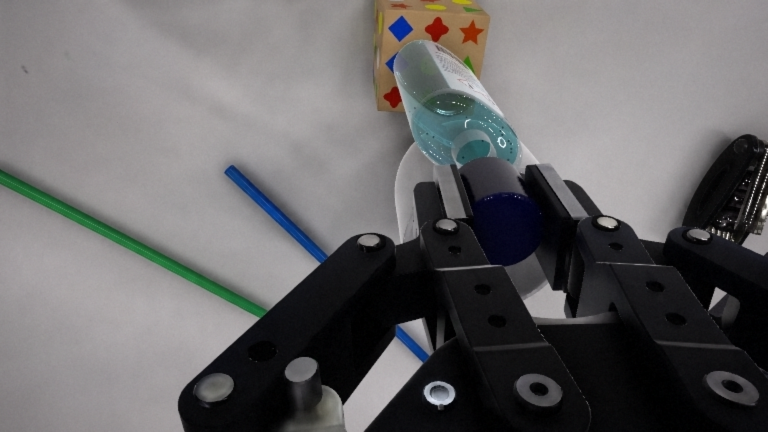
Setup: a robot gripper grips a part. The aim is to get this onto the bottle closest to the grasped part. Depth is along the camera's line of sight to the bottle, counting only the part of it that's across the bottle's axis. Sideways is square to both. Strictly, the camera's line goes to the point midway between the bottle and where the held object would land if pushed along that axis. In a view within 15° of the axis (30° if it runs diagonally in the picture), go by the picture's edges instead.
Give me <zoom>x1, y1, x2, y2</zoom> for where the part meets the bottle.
<zoom>380, 120, 560, 300</zoom>
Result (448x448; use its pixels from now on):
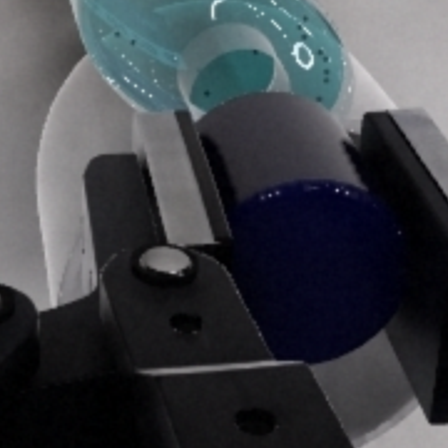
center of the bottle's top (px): (227, 70)
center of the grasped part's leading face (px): (260, 175)
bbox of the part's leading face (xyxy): [169, 89, 353, 255]
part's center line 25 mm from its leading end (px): (301, 274)
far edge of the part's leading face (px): (296, 245)
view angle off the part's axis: 28.8°
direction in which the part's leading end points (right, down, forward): [-0.02, -0.49, 0.87]
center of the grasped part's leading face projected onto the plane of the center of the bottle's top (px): (203, 59)
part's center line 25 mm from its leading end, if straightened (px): (313, 280)

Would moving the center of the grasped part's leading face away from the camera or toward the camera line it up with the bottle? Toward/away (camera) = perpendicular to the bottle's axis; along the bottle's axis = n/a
away

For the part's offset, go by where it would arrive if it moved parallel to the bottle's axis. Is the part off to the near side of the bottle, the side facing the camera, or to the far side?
near

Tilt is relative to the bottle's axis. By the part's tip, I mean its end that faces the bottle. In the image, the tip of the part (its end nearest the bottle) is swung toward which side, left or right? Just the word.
right

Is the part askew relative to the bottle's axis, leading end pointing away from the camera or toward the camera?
away

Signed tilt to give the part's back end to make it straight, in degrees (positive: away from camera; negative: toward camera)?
+3.4°
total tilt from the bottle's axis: 3.8°
